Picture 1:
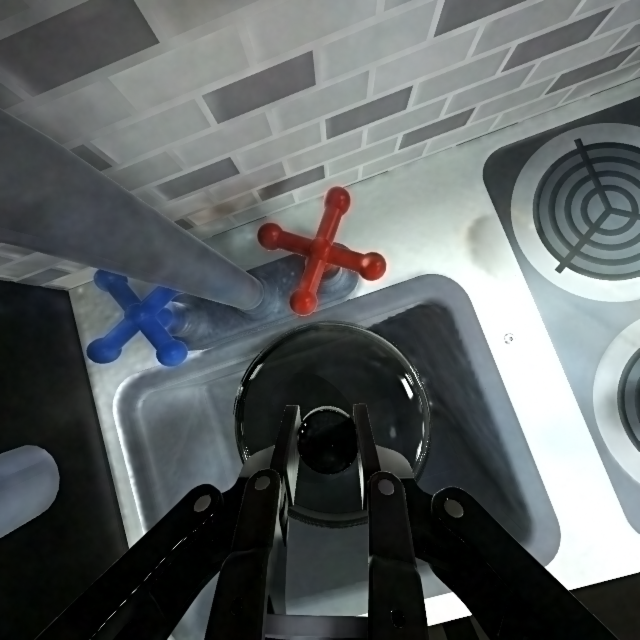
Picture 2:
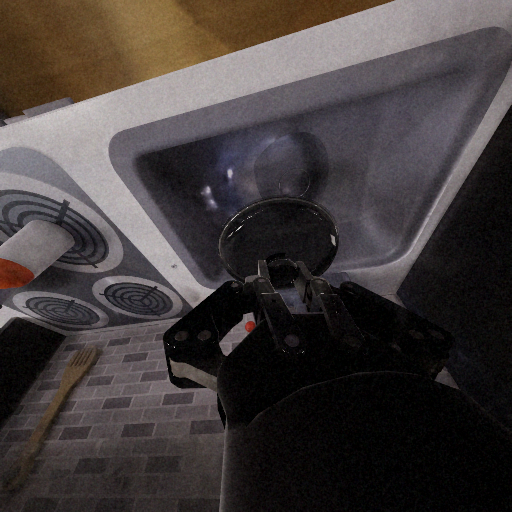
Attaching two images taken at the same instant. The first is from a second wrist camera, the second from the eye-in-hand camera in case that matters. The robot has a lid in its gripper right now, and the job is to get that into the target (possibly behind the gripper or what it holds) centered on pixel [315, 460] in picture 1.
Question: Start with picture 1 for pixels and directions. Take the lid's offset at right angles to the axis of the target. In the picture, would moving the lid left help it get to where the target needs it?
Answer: Yes
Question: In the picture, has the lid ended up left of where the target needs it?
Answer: No
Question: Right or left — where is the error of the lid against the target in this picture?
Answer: Right
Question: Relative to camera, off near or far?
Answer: Near
